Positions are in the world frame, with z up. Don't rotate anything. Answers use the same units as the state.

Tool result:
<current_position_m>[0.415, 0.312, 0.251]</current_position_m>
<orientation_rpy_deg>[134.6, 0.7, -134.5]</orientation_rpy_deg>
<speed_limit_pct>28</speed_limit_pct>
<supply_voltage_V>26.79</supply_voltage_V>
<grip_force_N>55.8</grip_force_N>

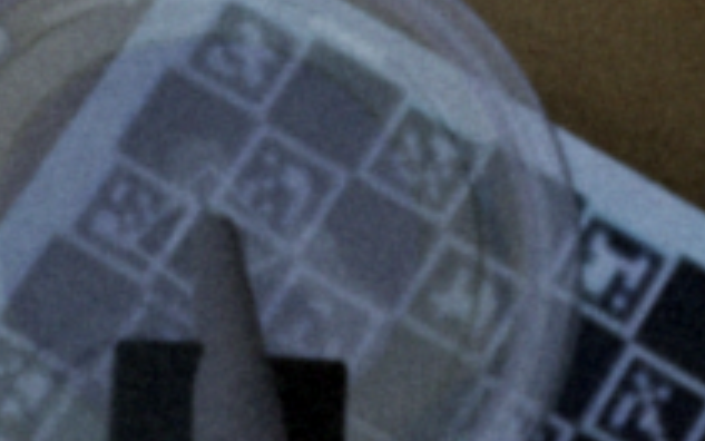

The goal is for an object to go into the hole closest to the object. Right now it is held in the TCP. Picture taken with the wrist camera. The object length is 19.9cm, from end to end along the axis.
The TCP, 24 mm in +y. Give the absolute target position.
[0.415, 0.336, 0.251]
